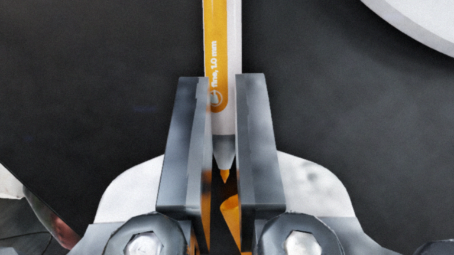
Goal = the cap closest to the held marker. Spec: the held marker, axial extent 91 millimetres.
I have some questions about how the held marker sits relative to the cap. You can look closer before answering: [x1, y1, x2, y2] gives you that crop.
[100, 65, 290, 255]
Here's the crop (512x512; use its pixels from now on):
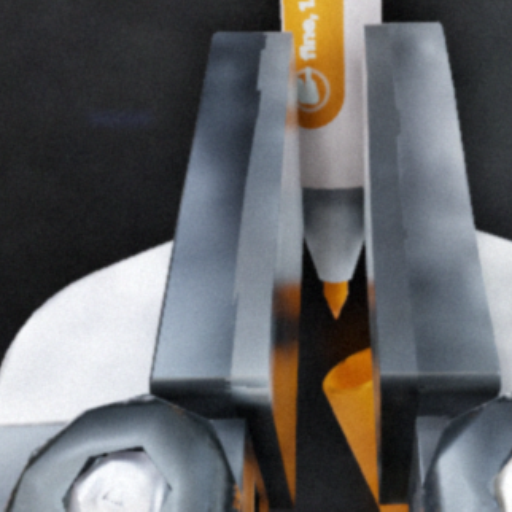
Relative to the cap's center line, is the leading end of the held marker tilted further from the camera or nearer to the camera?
Further
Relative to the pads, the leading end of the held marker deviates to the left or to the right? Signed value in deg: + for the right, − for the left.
0
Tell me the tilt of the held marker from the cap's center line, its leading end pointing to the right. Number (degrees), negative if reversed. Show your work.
Leading end at (336,320)
30 mm back along its center line: (331,49)
If it were straight, that would be at (221,73)
The difference has a component of 108.7 px to the right
At about 9.42 px/mm, that's 108.7 / 9.42 = 11.5 mm
Its tail end leans asin(11.5 / 30) = 23° that way, so its leading end points to the left
So: -23
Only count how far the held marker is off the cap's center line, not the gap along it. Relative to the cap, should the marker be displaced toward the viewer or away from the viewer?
Away from the viewer
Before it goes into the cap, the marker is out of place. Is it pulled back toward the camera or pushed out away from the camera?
Pulled back
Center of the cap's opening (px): (362,368)
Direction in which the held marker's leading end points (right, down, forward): [0.02, 0.99, 0.17]
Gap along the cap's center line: 7.8 mm
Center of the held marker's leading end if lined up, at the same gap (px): (335,310)
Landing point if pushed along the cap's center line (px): (364,380)
